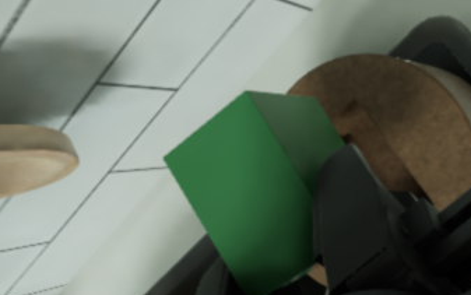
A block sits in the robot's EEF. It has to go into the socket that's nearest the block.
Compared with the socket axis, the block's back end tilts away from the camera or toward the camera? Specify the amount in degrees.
6° toward
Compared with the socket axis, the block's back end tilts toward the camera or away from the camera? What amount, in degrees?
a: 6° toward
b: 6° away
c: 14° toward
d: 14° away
a
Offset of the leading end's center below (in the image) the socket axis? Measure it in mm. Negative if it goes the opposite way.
-1.2
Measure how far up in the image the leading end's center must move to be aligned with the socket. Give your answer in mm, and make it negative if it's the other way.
-1.2
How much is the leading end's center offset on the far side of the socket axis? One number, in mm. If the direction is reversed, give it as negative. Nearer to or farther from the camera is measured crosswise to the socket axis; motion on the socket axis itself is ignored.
0.3
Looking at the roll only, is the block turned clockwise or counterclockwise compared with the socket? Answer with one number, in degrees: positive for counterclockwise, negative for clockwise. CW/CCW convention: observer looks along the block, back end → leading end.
-6
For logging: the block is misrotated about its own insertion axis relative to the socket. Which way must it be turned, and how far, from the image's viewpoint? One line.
counterclockwise 6 degrees
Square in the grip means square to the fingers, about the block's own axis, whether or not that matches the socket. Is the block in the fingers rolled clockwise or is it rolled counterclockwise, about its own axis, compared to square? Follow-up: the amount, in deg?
7° clockwise
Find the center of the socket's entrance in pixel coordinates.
(360, 179)
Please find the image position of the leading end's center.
(316, 184)
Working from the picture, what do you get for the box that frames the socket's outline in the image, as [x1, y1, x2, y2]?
[294, 98, 434, 258]
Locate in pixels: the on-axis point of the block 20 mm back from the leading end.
(283, 191)
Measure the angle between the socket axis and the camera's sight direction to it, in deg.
26
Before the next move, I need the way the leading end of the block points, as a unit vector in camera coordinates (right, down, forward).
[0.33, -0.12, 0.94]
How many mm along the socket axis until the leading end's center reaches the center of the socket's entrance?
27.4 mm
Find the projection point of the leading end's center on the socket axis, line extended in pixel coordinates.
(318, 188)
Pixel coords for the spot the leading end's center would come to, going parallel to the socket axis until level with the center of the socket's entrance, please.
(359, 175)
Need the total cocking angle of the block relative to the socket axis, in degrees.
6
